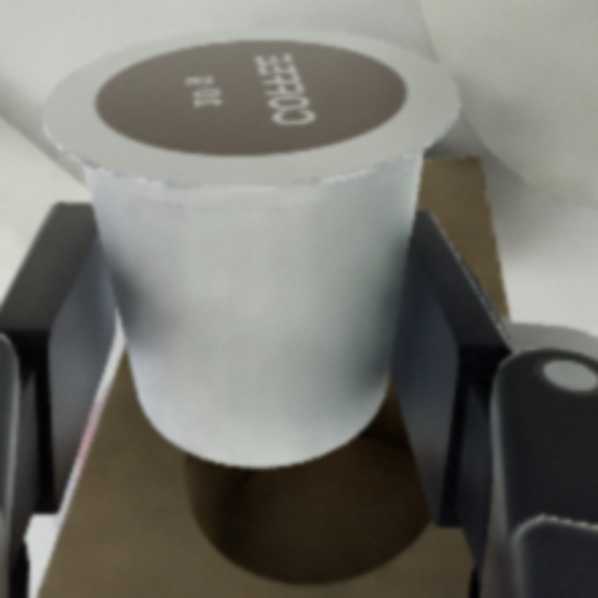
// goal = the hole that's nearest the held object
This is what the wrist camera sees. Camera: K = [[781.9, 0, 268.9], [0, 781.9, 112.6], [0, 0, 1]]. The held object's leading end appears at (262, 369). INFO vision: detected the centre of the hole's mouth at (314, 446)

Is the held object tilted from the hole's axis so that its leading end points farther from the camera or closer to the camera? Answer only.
closer
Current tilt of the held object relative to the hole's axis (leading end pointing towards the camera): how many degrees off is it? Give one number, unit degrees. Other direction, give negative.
6
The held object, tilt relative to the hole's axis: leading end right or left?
left
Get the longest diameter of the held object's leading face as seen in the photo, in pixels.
252
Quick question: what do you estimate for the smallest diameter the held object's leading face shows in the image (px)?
176
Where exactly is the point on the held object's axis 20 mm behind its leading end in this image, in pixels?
(258, 254)
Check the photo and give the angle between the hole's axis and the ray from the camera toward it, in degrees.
36
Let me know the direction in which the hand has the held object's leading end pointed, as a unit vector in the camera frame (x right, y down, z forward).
[0.03, 0.92, 0.39]
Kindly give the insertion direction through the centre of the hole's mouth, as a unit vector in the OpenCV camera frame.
[0.18, 0.84, 0.51]
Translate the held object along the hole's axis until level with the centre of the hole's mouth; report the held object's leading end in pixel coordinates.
(284, 451)
